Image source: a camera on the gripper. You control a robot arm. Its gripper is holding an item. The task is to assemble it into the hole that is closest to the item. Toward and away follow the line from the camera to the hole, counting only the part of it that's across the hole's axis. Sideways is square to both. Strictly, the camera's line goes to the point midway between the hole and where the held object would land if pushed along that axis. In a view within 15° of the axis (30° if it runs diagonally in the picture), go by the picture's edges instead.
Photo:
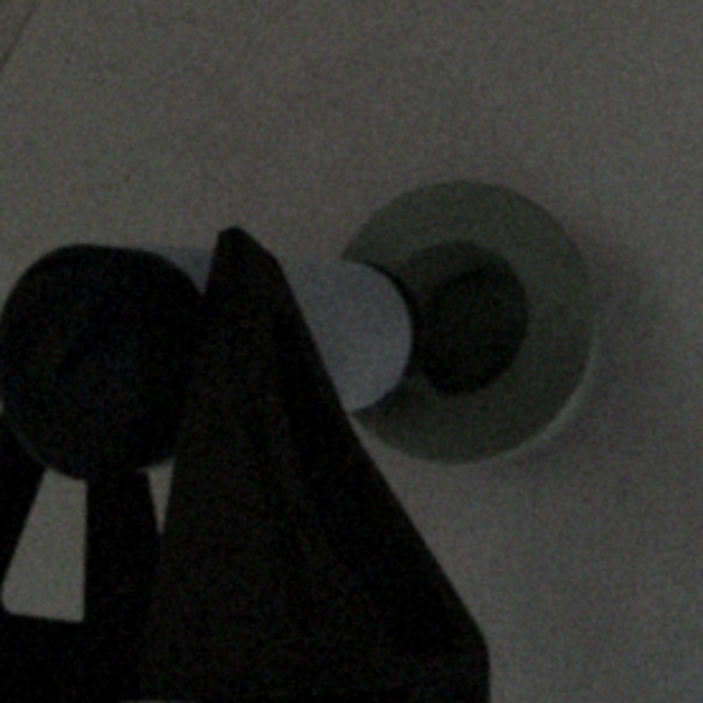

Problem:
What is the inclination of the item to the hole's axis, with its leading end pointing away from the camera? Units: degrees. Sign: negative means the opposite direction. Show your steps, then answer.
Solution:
Leading end at (353, 334)
50 mm back along its center line: (280, 344)
If it were straight, that would be at (275, 306)
The difference has a component of 18.6 px towards the camera
At about 3.72 px/mm, that's 18.6 / 3.72 = 5.0 mm
Its rear end leans asin(5.0 / 50) = 6° that way, so its leading end points away from the camera
=> 6

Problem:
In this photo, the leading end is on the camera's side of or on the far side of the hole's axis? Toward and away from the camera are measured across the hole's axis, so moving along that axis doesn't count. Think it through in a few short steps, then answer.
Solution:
Leading end at (353, 334), hole at (451, 318)
Gap along the axis ≈ 4.5 mm
Pushed straight in, it lands at (358, 336)
Its miss has a component of 76.7 px away from the camera
Scale that way ≈ 3.2 px/mm
Offset = 76.7 / 3.2 = 24.0 mm
=> Far side

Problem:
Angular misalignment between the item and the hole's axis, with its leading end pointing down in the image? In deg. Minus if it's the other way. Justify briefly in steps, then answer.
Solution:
Leading end at (353, 334)
50 mm back along its center line: (280, 344)
If it were straight, that would be at (275, 306)
The difference has a component of 32.6 px down in the image
At about 4.21 px/mm, that's 32.6 / 4.21 = 7.7 mm
Its rear end leans asin(7.7 / 50) = 9° that way, so its leading end points up in the image
=> -9
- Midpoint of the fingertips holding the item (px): (161, 281)
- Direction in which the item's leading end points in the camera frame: [0.53, -0.04, 0.85]
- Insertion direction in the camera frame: [0.55, 0.14, 0.83]
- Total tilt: 11 degrees
